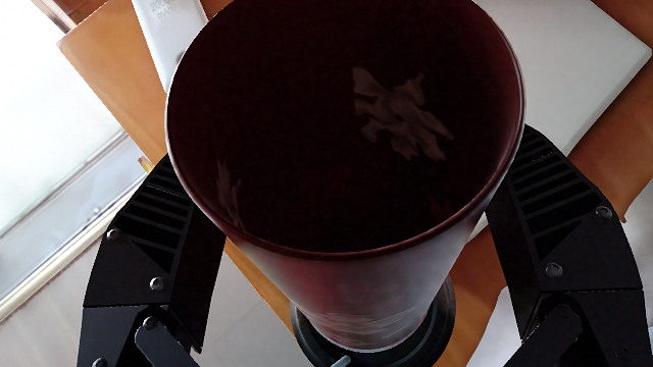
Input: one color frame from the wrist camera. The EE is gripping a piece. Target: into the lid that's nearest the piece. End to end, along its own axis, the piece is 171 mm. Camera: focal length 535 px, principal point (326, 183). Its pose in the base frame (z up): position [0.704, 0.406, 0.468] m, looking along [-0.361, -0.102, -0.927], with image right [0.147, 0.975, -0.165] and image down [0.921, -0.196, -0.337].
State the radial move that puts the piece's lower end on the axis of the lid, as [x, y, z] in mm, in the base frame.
[4.2, -0.2, 0.0]

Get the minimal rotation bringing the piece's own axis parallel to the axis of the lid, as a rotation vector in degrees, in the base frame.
[5, 6, 0]

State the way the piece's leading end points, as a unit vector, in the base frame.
[0.11, -0.08, -0.99]

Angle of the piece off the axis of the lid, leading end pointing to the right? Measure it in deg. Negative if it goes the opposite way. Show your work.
Leading end at (366, 288)
50 mm back along its center line: (361, 257)
If it were straight, that would be at (354, 271)
The difference has a component of 7.2 px to the right
At about 2.31 px/mm, that's 7.2 / 2.31 = 3.1 mm
Its rear end leans asin(3.1 / 50) = 4° that way, so its leading end points to the left
So: -4

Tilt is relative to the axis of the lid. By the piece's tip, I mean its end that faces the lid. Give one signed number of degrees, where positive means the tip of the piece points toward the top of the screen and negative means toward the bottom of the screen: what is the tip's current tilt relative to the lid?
-7

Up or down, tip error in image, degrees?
Down 7°

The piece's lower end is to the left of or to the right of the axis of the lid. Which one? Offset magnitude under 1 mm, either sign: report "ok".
ok

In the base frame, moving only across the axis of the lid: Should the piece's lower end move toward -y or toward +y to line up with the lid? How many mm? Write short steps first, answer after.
Move to the right ≈ 0.5 mm, along [0.15, 0.99, 0.00]
Move toward the bottom of the picture ≈ 4.1 mm, along [0.99, -0.15, 0.00]
y: 0.5 × 0.99 + 4.1 × -0.15 = -0.1 mm
So: 0.1 mm -y

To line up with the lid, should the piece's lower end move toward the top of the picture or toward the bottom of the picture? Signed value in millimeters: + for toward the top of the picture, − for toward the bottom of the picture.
-4.1

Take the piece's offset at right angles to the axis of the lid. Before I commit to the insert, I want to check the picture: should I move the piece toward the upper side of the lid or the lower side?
Move it toward the lower side in the picture.

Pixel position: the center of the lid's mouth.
(369, 300)

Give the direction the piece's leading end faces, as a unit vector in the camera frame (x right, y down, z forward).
[0.10, 0.45, 0.89]

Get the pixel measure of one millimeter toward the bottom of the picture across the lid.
1.9

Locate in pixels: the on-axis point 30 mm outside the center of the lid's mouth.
(363, 291)

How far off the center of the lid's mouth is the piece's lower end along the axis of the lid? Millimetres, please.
Unclear when looking along the axis: probably 4 to 34 mm. A look from the side would help.

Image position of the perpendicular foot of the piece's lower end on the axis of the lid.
(367, 297)

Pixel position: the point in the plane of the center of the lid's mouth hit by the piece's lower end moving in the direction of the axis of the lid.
(368, 292)

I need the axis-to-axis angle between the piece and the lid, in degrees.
8
